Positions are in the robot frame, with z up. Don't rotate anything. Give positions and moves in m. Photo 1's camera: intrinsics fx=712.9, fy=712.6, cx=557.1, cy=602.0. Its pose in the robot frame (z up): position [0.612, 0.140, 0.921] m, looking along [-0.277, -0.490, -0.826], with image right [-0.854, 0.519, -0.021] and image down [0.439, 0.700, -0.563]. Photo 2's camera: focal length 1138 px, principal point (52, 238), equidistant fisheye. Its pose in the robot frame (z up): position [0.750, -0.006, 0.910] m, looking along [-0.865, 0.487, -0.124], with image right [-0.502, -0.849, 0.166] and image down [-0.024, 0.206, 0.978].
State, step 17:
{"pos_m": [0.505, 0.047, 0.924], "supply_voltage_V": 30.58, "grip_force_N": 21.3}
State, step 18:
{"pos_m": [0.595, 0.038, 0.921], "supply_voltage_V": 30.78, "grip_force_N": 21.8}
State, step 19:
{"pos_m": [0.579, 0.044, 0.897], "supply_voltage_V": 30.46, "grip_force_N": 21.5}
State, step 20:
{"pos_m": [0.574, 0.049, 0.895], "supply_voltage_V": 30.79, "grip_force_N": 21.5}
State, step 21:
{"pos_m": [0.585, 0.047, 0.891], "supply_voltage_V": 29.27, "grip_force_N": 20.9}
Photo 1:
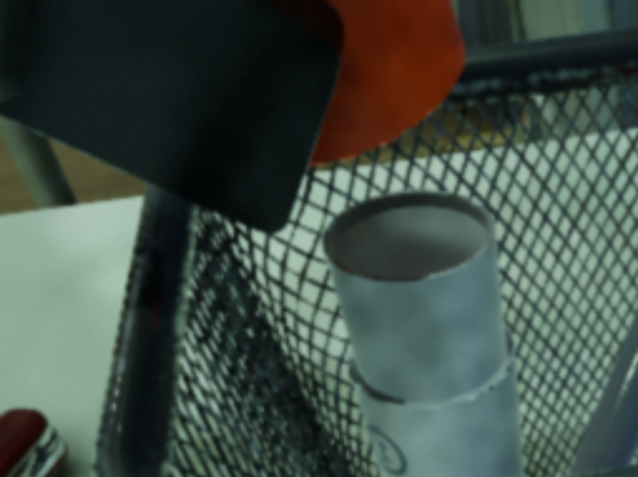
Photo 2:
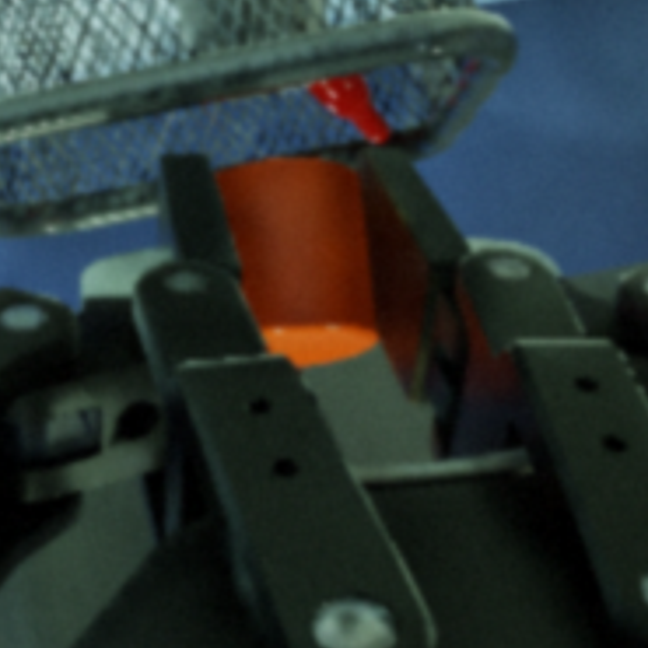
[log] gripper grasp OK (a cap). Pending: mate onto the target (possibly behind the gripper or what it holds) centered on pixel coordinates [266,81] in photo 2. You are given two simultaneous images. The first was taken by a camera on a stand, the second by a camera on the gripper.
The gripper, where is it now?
[0.585, 0.047, 0.891]
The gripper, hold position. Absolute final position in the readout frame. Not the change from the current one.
[0.585, 0.047, 0.891]
